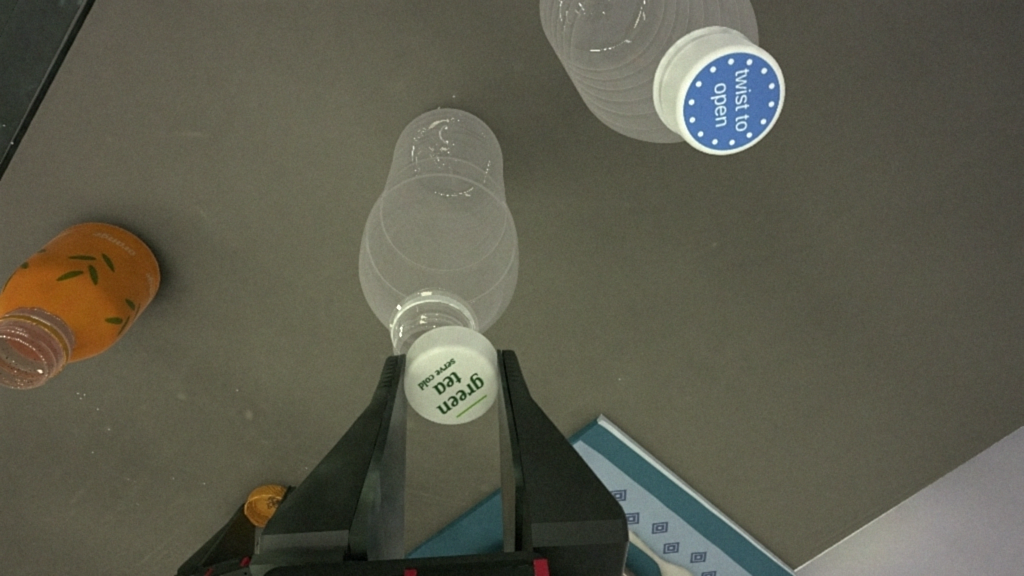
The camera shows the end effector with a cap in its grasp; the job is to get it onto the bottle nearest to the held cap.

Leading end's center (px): [452, 365]
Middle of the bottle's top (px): [431, 356]
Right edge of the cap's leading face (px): [498, 368]
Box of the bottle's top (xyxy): [395, 326, 467, 384]
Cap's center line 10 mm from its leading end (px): [451, 383]
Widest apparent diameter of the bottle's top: 73 px
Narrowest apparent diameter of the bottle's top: 58 px
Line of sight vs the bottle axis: 37 degrees
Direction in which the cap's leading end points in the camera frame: [-0.07, -0.43, 0.90]
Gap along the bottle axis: 8.8 mm
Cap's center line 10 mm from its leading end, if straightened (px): [451, 385]
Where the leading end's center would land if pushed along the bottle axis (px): [452, 350]
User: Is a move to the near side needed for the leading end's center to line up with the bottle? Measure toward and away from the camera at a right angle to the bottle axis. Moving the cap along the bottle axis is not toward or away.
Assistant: No
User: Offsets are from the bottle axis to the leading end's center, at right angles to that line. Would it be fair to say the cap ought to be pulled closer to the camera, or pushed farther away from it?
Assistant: pushed
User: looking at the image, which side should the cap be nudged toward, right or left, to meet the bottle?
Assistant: left
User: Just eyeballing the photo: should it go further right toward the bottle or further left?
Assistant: It should go further left.
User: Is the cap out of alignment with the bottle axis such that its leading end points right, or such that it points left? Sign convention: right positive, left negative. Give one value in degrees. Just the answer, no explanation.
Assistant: 0
